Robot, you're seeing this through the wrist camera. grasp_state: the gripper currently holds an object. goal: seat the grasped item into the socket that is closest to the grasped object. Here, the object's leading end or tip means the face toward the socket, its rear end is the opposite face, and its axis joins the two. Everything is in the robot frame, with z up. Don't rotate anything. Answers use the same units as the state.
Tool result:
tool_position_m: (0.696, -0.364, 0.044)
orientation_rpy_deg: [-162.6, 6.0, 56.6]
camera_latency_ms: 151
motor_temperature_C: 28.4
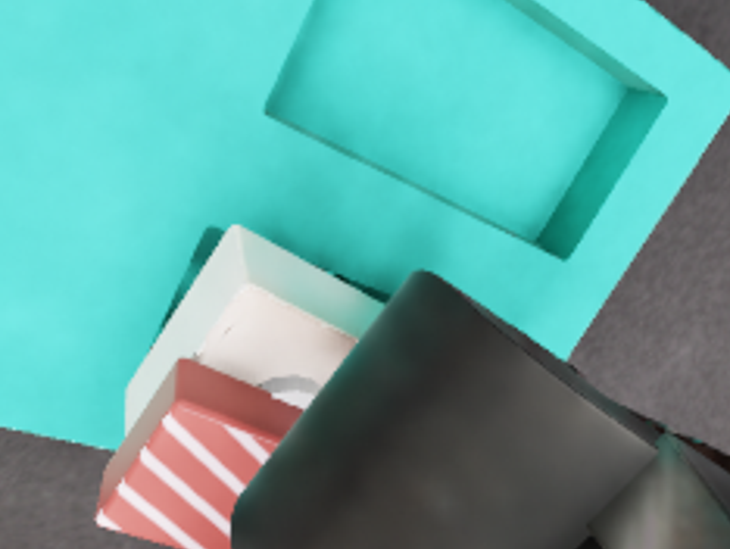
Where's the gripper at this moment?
(0.696, -0.364, 0.044)
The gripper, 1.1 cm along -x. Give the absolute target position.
(0.685, -0.364, 0.044)
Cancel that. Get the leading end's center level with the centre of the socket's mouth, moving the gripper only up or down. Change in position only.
(0.000, 0.000, -0.012)
